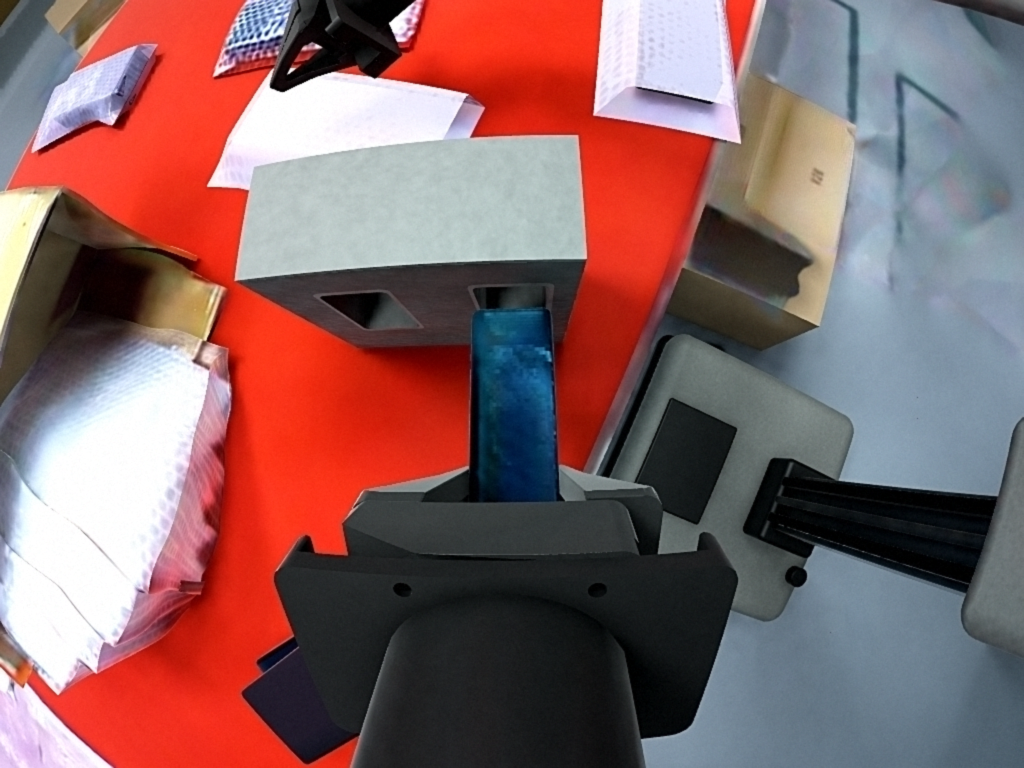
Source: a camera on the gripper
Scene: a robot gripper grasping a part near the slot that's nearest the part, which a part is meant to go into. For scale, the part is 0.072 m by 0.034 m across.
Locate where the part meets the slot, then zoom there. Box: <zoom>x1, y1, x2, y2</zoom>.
<zoom>300, 210, 660, 570</zoom>
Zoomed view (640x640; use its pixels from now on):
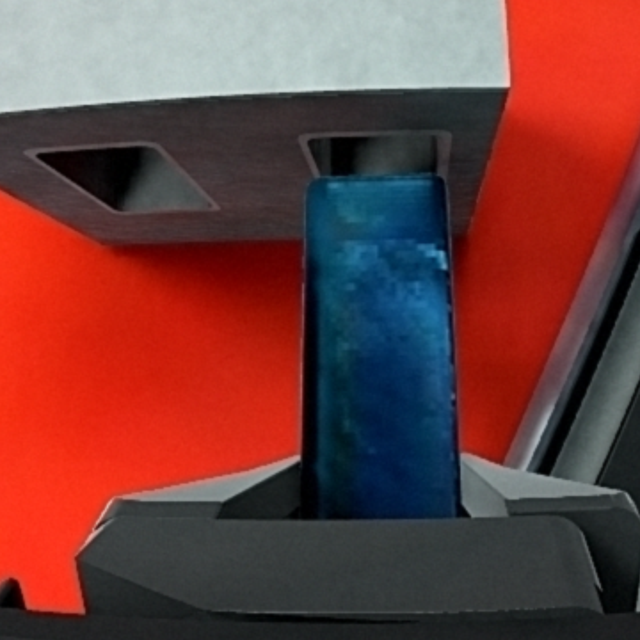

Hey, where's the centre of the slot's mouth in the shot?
(380, 174)

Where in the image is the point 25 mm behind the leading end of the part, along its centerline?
(382, 321)

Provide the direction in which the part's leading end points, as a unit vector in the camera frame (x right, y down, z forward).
[-0.01, -0.93, 0.36]

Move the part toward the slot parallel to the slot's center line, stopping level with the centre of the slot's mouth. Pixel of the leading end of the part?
(380, 162)

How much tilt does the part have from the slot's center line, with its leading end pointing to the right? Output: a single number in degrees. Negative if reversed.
0

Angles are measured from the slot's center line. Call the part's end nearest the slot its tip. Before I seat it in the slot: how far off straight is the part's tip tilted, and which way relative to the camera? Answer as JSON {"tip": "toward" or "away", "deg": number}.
{"tip": "away", "deg": 15}

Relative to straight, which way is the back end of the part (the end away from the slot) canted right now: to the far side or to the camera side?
Camera side

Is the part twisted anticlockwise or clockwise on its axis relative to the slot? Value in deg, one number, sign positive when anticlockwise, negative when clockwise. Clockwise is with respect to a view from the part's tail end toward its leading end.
0

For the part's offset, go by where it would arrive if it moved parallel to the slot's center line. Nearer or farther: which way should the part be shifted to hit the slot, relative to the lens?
Farther

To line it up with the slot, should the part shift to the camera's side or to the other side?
the other side

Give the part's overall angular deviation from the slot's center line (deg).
15
